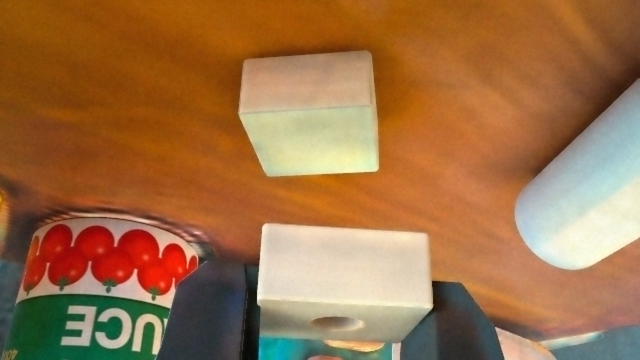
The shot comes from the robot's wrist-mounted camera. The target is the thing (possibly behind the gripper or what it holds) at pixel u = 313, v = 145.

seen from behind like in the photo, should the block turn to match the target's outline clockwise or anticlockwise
anticlockwise
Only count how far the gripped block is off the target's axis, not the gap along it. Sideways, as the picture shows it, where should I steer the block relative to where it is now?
Further left
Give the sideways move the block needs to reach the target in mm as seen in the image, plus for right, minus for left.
-5.8 mm
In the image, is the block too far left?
No
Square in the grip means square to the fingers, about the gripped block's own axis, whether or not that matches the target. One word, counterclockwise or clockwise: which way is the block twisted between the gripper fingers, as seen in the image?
counterclockwise
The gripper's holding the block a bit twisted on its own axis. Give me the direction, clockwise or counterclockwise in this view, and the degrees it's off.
Counterclockwise, 2.6°
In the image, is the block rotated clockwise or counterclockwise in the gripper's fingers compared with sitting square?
counterclockwise
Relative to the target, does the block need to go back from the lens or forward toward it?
Back from the lens, 4.6 mm.
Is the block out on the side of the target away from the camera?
No
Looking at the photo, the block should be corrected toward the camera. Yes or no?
No
